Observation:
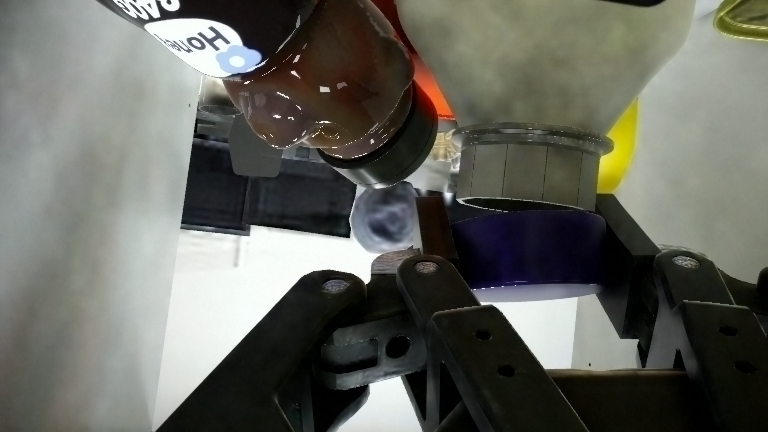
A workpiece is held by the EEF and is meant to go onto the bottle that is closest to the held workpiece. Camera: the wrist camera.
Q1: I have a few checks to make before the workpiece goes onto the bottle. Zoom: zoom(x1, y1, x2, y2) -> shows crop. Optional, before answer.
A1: zoom(360, 120, 640, 400)
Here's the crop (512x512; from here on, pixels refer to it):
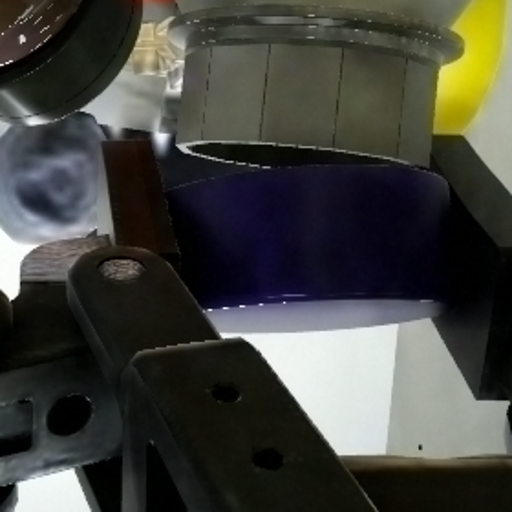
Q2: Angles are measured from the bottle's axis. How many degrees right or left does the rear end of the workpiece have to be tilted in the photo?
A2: 10° left.
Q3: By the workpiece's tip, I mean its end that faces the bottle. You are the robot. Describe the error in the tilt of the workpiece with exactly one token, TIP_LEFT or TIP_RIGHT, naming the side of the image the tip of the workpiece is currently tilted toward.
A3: TIP_LEFT
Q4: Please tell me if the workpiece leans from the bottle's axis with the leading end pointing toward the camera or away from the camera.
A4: away
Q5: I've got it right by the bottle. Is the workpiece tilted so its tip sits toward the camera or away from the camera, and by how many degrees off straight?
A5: Tip away from the camera, 8°
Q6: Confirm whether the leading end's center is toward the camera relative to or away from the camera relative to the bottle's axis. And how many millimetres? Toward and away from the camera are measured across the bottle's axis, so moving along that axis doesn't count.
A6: Unclear from this view: probably between 10.0 mm toward and 1.0 mm away. I'd look again from closer, or from another side.
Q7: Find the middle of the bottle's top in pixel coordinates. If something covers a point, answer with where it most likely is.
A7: [299, 160]
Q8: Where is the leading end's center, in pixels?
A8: [292, 196]
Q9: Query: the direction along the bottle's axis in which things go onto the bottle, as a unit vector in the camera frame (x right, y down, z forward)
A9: [0.12, -0.99, 0.06]
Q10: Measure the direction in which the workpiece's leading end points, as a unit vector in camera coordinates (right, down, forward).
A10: [-0.02, -0.97, 0.24]
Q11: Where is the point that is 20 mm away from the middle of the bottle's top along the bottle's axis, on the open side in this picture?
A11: [284, 301]
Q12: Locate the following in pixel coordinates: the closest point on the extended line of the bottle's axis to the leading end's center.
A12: [295, 198]
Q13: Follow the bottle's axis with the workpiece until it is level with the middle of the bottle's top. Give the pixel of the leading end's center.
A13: [297, 158]
